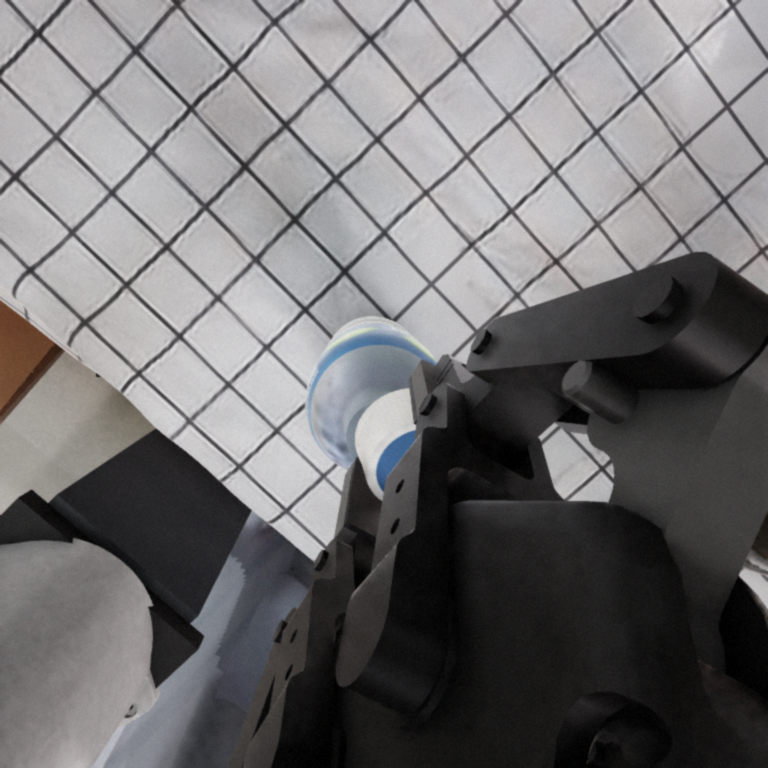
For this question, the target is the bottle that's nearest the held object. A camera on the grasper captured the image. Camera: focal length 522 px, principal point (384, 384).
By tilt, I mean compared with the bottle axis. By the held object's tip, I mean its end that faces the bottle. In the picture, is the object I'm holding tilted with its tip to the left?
Yes
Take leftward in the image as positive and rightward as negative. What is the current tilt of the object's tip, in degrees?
5°
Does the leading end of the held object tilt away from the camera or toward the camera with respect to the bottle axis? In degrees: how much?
toward, 18°
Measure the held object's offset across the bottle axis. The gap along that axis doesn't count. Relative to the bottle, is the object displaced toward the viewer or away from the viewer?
Toward the viewer
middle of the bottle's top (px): (382, 437)
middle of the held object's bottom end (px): (406, 434)
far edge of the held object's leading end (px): (412, 474)
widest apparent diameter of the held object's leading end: 104 px
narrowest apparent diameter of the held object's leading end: 85 px
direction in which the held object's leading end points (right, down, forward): [-0.20, -0.45, 0.87]
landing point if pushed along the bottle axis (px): (401, 417)
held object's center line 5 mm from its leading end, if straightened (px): (407, 438)
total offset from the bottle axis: 9 mm
